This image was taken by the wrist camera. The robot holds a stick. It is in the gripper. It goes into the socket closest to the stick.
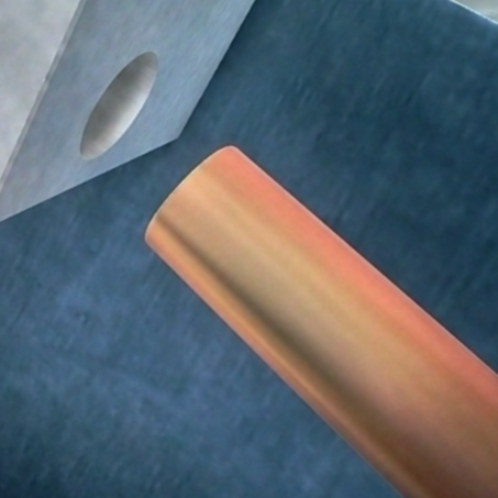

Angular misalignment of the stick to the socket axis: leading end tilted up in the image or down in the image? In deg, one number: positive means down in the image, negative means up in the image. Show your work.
Leading end at (188, 193)
50 mm back along its center line: (405, 394)
If it were straight, that would be at (430, 359)
The difference has a component of 42.3 px down in the image
At about 5.97 px/mm, that's 42.3 / 5.97 = 7.1 mm
Its tail end leans asin(7.1 / 50) = 8° that way, so its leading end points up in the image
Final answer: -8
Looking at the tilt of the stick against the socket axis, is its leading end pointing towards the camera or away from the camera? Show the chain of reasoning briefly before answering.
If it were straight, the stick would be seen about 81° from end-on
It's seen about 79° from end-on
Its tail end leans 81 - 79 = 2° towards the camera, so its leading end points away from the camera
Final answer: away
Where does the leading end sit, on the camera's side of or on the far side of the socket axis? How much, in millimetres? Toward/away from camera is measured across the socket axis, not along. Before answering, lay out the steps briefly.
Leading end at (188, 193), socket at (120, 106)
Gap along the axis ≈ 22.2 mm
Pushed straight in, it lands at (96, 129)
Its miss has a component of 7.4 px towards the camera
Scale that way ≈ 1.62 px/mm
Offset = 7.4 / 1.62 = 4.6 mm
Final answer: camera's side, 4.6 mm
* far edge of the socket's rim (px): (134, 118)
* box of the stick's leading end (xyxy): [142, 143, 233, 240]
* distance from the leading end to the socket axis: 7.9 mm
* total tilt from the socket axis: 8 deg
